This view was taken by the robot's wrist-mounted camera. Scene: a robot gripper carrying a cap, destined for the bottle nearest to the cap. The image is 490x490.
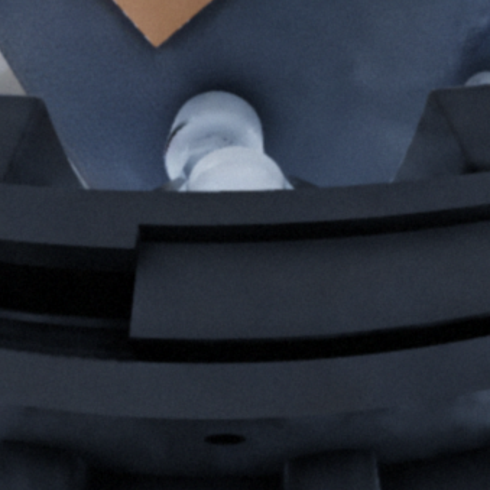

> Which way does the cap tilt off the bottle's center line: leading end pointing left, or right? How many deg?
left, 0.5°

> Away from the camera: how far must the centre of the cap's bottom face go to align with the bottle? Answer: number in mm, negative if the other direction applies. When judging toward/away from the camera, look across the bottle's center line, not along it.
3.0

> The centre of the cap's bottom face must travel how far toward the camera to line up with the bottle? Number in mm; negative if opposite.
-3.0

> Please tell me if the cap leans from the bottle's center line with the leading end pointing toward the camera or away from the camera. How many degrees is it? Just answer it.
toward, 0.6°

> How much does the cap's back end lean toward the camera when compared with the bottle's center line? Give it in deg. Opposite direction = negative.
-0.6

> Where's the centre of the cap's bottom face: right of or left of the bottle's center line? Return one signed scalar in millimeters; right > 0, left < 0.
7.3

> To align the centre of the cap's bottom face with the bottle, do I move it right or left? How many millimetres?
left, 7.3 mm

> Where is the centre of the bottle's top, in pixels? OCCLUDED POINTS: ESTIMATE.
(211, 178)

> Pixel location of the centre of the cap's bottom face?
(236, 189)

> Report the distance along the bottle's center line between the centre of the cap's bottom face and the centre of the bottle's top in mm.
13.3 mm

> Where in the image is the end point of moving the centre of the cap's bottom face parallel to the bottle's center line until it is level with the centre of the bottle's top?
(236, 170)

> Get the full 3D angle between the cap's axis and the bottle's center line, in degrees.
0.8°
